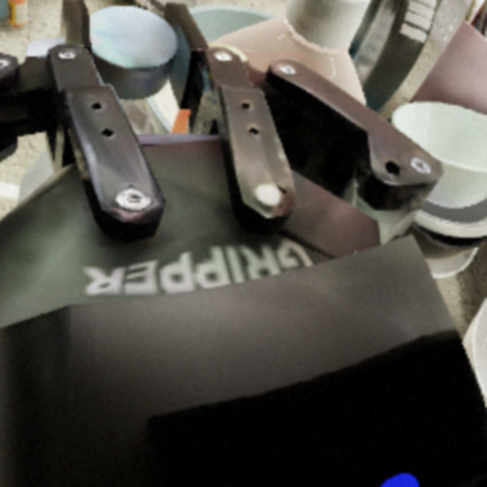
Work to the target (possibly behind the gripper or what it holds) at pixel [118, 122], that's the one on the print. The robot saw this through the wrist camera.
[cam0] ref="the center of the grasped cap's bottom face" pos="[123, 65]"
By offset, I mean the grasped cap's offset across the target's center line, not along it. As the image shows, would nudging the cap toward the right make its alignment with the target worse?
No
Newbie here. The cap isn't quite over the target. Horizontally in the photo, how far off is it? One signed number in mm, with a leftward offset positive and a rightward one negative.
+2.5 mm
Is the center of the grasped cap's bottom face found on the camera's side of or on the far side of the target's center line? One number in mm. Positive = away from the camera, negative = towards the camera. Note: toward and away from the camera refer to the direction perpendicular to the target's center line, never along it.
1.8
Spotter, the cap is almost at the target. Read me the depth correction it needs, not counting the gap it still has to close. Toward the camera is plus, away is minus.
+1.8 mm
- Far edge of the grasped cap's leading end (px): [130, 36]
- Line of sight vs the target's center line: 39.0°
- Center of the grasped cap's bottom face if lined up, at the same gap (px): [130, 70]
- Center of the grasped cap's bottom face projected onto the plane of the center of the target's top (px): [113, 117]
